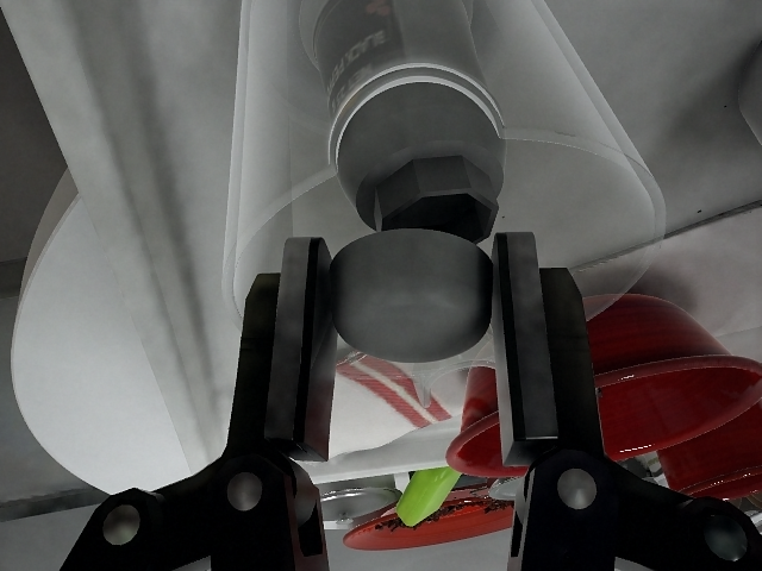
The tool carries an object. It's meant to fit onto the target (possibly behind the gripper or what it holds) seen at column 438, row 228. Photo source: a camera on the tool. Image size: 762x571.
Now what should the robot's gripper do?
Tilt the object's tail end 10° right and 2° farther from the camera, pivoting on its leading end. Move the object 7.3 mm right and 2.6 mm farther from the camera. Then guide it straight on.

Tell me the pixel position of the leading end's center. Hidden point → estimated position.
(411, 278)

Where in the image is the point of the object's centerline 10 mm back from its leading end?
(410, 324)

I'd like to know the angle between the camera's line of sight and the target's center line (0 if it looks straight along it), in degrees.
55°

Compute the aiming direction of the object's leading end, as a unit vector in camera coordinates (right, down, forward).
[0.03, -0.85, 0.52]

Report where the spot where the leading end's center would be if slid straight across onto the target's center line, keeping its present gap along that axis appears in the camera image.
(450, 276)

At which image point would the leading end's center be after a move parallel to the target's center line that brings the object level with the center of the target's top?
(401, 229)
